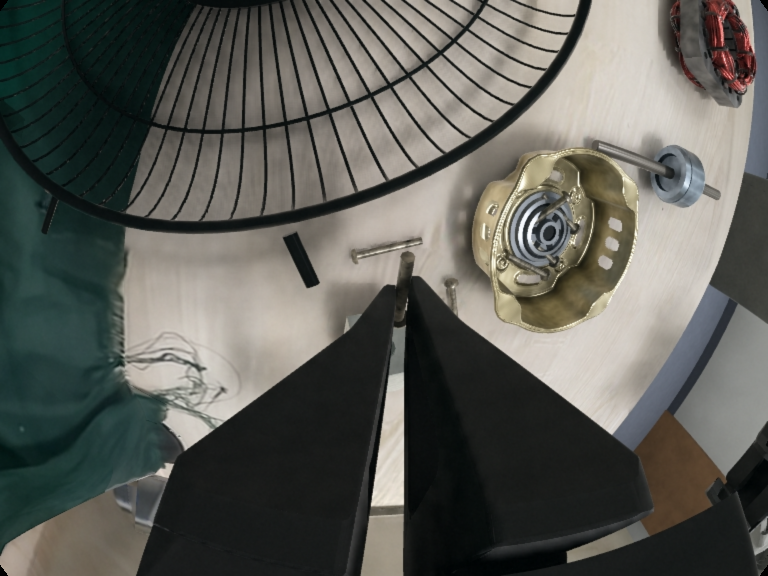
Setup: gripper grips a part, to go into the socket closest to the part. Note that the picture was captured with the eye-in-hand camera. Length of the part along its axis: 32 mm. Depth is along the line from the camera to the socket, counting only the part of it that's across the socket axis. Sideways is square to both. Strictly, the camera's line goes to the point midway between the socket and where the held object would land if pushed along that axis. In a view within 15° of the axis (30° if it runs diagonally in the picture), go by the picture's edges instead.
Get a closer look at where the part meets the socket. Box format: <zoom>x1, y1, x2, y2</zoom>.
<zoom>340, 240, 480, 380</zoom>
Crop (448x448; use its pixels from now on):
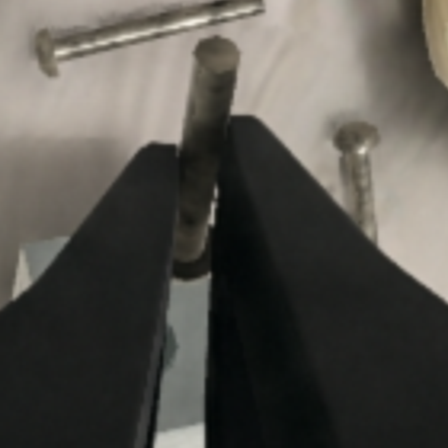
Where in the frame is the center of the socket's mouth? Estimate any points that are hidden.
[137, 344]
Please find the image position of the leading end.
[183, 258]
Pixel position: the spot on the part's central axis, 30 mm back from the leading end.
[214, 73]
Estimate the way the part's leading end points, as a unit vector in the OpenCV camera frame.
[-0.05, 0.57, 0.82]
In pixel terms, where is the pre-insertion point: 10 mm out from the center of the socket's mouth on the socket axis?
[152, 315]
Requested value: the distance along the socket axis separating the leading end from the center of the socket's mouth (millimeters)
31.9 mm
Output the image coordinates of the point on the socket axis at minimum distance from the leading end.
[192, 233]
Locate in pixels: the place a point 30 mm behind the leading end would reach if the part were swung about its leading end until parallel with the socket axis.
[265, 91]
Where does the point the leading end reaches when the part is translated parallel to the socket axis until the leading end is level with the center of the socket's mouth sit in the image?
[129, 365]
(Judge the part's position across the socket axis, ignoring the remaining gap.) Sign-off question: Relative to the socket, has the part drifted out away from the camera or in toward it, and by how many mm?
In toward the camera, 3.1 mm
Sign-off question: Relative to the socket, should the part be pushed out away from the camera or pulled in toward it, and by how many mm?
Out away from the camera, 3.1 mm
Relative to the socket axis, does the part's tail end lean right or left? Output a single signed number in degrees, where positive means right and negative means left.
-8
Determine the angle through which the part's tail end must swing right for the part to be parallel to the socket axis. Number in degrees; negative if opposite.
8
